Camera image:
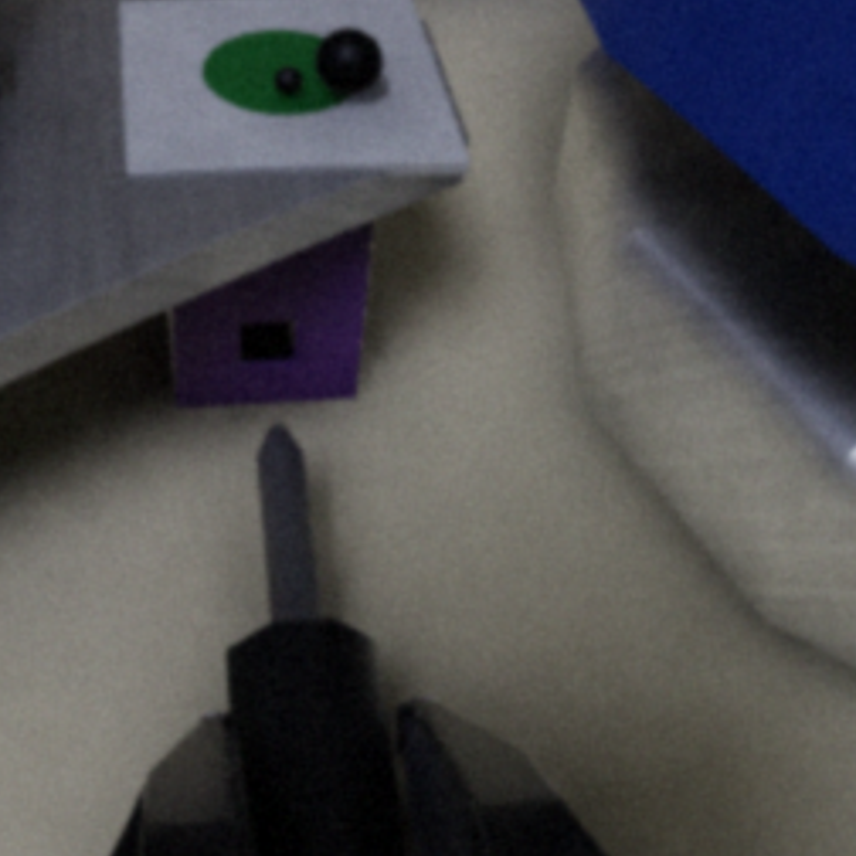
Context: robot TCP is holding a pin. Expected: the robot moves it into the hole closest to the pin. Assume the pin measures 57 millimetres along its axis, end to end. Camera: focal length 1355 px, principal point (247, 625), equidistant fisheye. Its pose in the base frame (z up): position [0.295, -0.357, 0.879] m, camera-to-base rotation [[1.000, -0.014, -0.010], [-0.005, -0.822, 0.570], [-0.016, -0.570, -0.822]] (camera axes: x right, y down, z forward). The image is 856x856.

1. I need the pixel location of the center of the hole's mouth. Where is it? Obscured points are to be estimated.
(268, 345)
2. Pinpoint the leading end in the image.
(277, 429)
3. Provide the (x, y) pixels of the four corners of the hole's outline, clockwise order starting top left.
(241, 327), (295, 323), (294, 362), (242, 365)
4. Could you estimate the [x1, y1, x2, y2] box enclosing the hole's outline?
[241, 323, 295, 365]
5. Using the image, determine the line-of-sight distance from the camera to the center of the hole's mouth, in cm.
15.7 cm
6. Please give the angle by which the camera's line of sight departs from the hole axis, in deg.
44.8°
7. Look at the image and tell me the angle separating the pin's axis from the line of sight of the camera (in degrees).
47.7°
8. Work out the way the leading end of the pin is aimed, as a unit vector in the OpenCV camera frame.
[-0.06, -0.83, 0.56]
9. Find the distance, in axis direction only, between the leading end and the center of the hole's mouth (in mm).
15.3 mm
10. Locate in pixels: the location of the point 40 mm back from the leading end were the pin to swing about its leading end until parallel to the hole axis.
(320, 761)
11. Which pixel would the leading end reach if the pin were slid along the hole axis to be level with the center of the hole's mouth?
(263, 330)
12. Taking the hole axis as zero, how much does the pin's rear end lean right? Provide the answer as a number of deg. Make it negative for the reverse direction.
-1.2
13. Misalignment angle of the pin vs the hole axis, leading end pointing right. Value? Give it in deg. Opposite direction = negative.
1.2
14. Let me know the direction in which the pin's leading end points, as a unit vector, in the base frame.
[-0.06, 1.00, 0.01]
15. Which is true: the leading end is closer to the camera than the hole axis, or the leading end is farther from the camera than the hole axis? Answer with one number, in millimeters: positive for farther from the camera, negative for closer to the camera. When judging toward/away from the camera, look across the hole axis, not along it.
-2.5
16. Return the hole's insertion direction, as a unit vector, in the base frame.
[-0.08, 1.00, 0.02]
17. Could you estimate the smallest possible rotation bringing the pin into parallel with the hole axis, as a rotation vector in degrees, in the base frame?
[1, 0, 1]
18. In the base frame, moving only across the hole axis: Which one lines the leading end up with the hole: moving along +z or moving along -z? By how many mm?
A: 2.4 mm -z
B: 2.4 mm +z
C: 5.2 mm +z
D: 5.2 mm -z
A
